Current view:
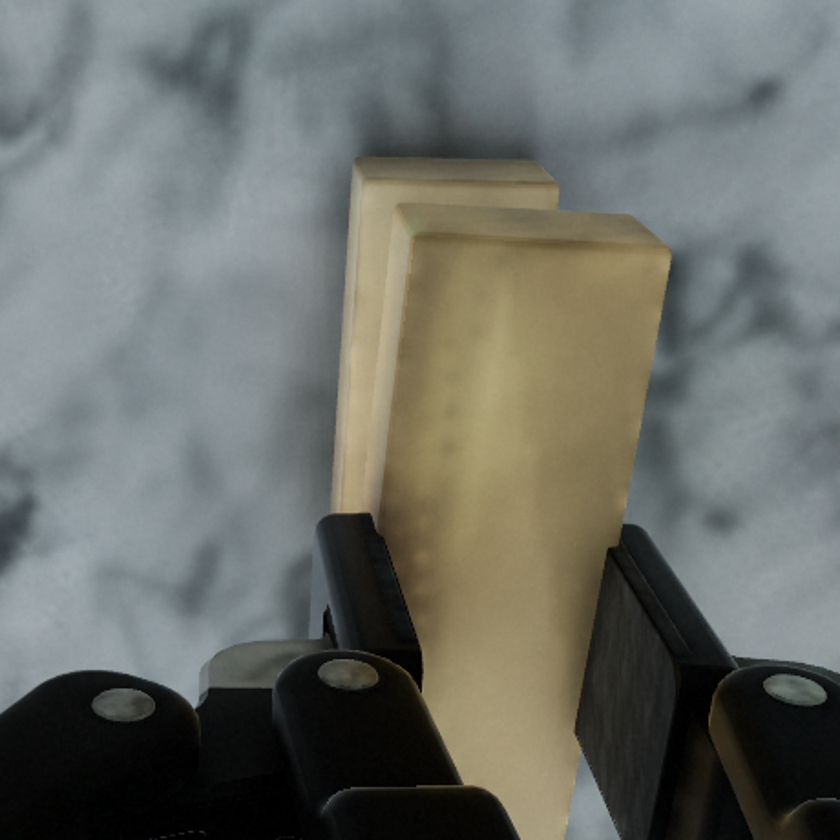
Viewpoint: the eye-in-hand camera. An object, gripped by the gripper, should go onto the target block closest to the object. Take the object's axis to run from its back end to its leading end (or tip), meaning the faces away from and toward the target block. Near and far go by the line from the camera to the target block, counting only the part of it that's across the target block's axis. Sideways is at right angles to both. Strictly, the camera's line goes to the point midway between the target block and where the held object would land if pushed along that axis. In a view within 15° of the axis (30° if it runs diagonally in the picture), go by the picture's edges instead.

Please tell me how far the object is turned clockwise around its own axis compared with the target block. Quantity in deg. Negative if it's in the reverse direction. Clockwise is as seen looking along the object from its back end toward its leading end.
1.9
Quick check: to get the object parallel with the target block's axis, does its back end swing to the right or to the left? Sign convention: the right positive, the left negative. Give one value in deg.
-0.7
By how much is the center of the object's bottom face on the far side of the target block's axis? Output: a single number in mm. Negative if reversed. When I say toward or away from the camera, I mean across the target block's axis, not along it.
-5.8
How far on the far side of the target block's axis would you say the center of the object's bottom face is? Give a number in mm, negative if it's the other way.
-5.8
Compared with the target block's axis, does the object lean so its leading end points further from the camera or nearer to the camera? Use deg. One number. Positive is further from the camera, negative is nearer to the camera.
0.6
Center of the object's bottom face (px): (468, 537)
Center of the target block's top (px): (436, 457)
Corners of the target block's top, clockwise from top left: (362, 176), (564, 181), (500, 698), (326, 694)
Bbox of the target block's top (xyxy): [326, 176, 564, 698]
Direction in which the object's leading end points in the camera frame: [0.01, -0.41, 0.91]
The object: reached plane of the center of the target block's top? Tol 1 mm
No
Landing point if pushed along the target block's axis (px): (425, 419)
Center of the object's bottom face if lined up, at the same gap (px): (481, 580)
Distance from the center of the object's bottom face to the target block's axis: 5.8 mm
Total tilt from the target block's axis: 0.9 degrees
